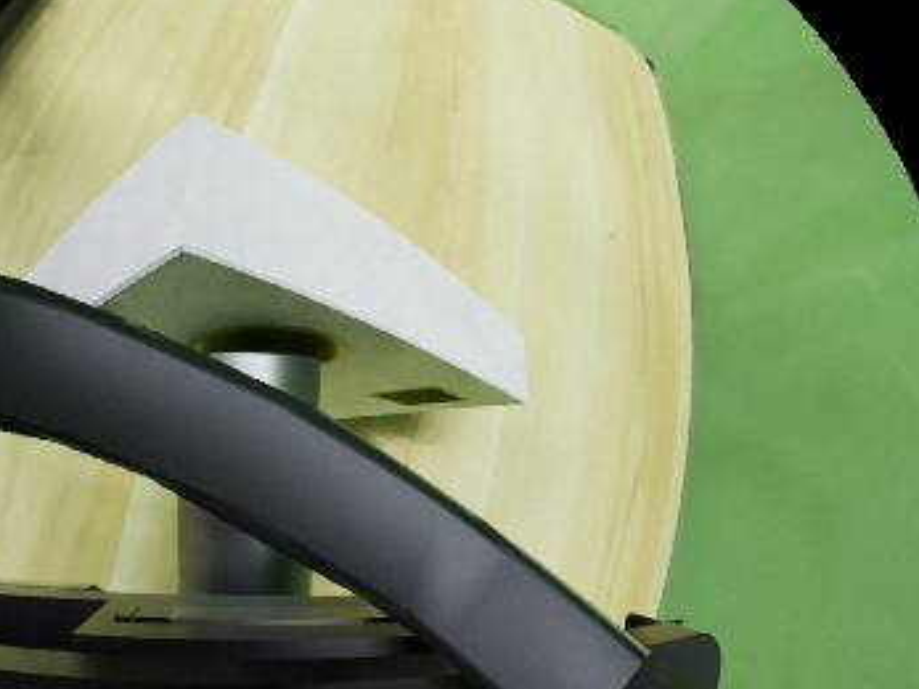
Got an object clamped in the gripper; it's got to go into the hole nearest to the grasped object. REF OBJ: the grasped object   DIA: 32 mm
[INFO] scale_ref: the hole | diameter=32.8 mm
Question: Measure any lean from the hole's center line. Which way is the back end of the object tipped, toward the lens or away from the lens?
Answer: Away from the lens
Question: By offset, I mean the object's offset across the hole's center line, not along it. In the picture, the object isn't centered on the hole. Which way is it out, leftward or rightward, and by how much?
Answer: Leftward, 4 mm
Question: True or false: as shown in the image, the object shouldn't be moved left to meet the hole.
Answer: True
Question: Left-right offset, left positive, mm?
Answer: 4 mm
